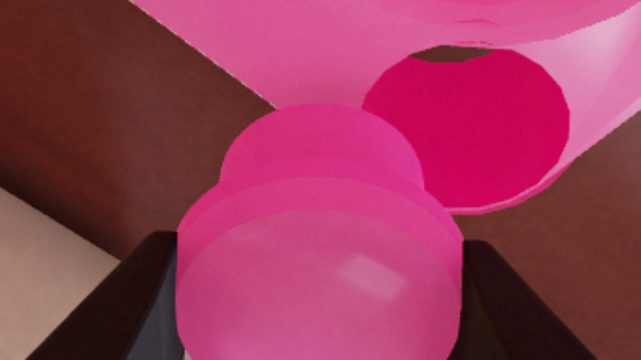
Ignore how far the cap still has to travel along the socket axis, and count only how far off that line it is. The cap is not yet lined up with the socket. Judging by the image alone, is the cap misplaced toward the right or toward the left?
Toward the left

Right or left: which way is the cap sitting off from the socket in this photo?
left
